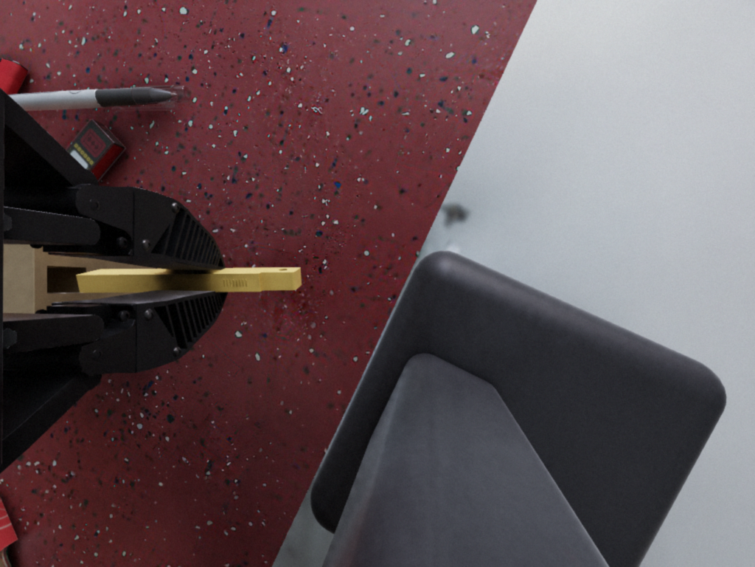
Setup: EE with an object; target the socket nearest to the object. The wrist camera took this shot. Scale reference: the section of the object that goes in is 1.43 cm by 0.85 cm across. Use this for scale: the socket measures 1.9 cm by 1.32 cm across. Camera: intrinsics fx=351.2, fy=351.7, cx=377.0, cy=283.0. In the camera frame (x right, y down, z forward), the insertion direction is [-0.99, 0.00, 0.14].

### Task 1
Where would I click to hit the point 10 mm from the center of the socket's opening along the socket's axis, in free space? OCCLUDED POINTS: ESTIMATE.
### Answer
(85, 279)
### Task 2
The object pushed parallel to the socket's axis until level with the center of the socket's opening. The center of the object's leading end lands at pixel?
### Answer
(64, 280)
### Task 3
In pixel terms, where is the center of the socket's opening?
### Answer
(67, 280)
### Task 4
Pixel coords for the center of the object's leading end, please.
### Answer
(89, 280)
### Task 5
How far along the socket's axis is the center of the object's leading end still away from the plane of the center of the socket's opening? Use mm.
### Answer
14.4 mm
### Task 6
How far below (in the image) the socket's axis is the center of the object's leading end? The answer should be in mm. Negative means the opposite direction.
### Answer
+0.3
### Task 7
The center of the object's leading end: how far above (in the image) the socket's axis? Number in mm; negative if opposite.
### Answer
-0.3
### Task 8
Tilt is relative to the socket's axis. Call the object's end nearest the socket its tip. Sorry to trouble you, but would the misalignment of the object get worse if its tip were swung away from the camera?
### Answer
No
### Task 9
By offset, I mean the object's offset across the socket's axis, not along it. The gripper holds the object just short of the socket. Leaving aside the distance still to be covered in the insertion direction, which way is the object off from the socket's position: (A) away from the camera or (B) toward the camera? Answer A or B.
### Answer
B
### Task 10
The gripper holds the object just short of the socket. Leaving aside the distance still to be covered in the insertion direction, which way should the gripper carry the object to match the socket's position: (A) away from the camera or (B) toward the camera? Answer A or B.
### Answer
A
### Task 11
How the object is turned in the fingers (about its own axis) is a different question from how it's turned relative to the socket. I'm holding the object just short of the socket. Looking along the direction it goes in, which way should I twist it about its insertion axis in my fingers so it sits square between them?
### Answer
Clockwise
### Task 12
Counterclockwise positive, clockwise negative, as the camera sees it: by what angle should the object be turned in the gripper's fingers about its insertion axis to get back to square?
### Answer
-13°
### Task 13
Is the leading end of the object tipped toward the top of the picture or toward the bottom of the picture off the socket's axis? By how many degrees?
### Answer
0°
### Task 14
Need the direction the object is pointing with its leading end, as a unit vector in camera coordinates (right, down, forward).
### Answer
[-1.00, 0.01, 0.06]
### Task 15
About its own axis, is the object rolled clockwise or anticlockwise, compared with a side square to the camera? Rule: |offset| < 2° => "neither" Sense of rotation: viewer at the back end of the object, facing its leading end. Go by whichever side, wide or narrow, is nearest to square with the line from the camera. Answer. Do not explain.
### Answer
Anticlockwise
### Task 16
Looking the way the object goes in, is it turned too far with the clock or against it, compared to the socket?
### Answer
Against it
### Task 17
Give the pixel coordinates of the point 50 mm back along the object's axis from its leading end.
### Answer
(189, 279)
